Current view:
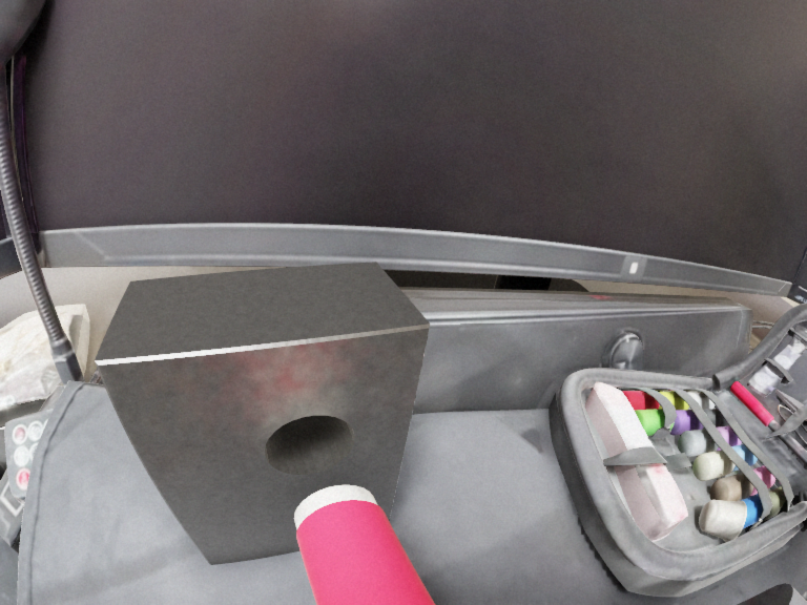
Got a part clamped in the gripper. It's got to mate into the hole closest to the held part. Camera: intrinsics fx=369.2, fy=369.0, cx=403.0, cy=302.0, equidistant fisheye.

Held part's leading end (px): [334, 511]
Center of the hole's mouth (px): [310, 447]
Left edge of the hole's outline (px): [266, 459]
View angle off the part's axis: 53.2°
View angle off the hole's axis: 52.2°
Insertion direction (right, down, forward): [-0.40, -0.48, 0.78]
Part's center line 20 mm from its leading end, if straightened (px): [370, 599]
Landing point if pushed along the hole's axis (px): [314, 452]
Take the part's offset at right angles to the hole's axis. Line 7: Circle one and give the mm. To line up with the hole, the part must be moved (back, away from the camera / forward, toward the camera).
Forward, toward the camera, 2.2 mm
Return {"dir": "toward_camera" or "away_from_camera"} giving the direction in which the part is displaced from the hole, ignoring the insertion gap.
{"dir": "away_from_camera"}
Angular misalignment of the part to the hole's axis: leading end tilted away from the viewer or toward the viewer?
Away
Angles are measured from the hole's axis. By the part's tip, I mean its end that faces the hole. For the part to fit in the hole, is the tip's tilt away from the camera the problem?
Yes
